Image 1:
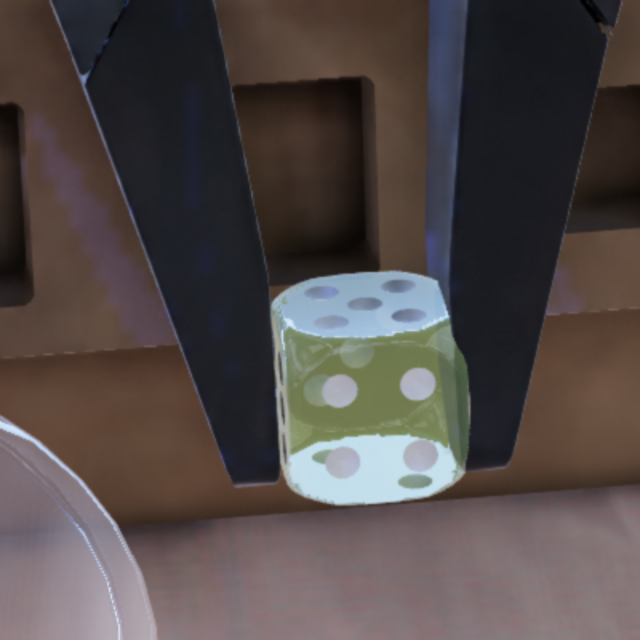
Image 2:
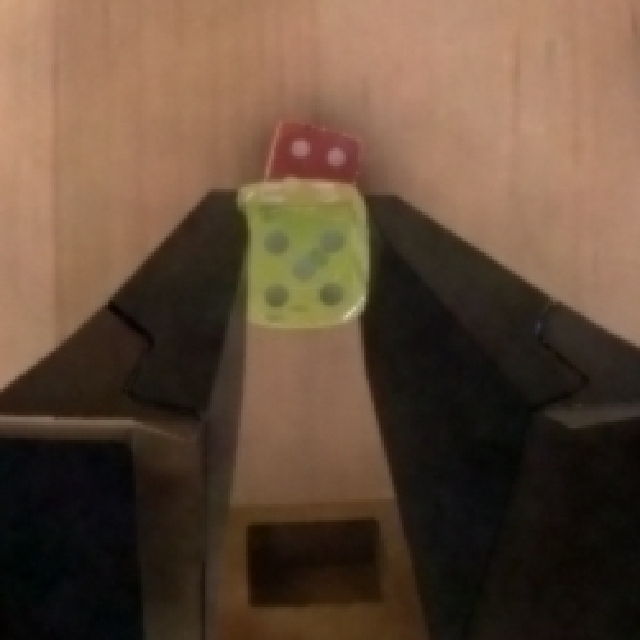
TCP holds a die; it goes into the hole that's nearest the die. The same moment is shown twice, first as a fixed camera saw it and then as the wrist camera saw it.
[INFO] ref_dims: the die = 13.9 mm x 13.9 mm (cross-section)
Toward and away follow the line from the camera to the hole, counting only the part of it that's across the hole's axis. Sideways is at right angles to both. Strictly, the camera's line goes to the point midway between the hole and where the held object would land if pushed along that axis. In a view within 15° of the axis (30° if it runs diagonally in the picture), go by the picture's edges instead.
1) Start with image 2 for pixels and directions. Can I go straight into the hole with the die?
Not yet. Swing the die's back end 3 deg towards the camera, pivoting on its leading end. Move the die 2 mm right and 3 mm towards the camera. Then guide it straight in.
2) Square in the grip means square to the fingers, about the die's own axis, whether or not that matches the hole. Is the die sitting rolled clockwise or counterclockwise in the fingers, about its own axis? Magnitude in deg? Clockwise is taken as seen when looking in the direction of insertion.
Clockwise, 1 deg
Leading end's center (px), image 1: [356, 352]
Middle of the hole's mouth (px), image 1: [271, 185]
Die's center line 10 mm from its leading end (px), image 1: [373, 403]
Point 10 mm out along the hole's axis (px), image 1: [287, 222]
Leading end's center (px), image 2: [298, 308]
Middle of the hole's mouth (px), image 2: [317, 560]
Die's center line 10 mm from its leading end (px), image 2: [299, 225]
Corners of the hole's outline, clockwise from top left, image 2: [246, 523], [378, 517], [397, 599], [247, 607]
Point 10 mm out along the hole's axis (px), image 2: [318, 498]
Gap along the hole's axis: 35 mm
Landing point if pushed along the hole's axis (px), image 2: [299, 549]
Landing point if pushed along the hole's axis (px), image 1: [297, 213]
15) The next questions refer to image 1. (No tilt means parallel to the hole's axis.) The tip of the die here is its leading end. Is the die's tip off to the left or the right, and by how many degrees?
The right, 2°
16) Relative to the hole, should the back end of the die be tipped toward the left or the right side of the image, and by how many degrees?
Toward the right side, 2 degrees
